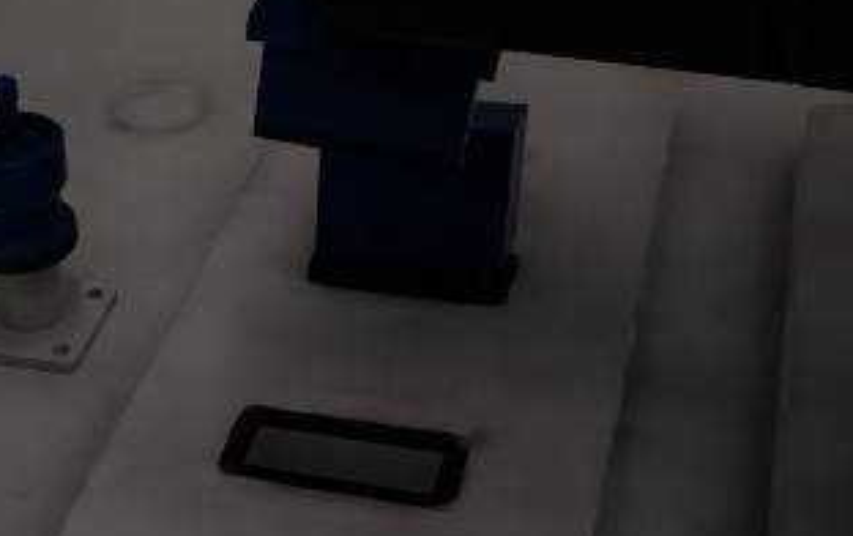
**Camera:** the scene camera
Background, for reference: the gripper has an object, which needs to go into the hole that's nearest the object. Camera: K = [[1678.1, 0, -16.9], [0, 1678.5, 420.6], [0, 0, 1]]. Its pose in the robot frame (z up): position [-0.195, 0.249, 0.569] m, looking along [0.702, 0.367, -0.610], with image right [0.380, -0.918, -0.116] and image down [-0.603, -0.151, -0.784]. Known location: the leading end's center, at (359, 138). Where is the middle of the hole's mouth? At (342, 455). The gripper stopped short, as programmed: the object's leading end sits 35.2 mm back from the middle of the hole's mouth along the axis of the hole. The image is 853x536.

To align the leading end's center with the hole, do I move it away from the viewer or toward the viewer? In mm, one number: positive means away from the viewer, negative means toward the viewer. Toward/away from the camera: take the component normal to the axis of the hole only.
-3

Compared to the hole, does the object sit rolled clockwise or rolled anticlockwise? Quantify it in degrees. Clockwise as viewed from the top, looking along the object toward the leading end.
2 deg anticlockwise

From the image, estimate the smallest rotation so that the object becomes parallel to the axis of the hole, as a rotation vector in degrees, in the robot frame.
[-7, -2, 0]

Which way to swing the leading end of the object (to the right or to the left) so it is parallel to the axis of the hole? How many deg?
7 deg right

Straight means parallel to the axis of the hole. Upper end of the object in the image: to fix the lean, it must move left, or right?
left

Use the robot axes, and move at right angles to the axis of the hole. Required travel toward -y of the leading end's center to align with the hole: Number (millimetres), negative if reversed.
0

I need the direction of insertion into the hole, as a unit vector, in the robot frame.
[0.00, 0.00, -1.00]

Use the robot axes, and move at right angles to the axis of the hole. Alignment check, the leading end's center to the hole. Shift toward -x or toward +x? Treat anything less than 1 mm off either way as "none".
-x

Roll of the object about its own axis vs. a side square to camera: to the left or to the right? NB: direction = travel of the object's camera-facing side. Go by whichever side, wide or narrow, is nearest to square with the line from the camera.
left

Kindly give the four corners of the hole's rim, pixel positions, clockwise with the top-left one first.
(259, 419), (446, 447), (432, 495), (240, 463)

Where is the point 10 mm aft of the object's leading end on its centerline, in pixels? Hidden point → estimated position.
(376, 36)

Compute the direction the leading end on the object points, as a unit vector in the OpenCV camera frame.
[-0.01, 0.78, 0.63]

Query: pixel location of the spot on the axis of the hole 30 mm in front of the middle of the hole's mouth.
(347, 203)

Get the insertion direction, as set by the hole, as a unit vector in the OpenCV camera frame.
[0.12, 0.78, 0.61]

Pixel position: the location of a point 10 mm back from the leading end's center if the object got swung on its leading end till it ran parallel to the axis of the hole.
(362, 36)

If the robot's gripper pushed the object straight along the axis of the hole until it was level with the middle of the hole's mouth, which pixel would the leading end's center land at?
(352, 440)
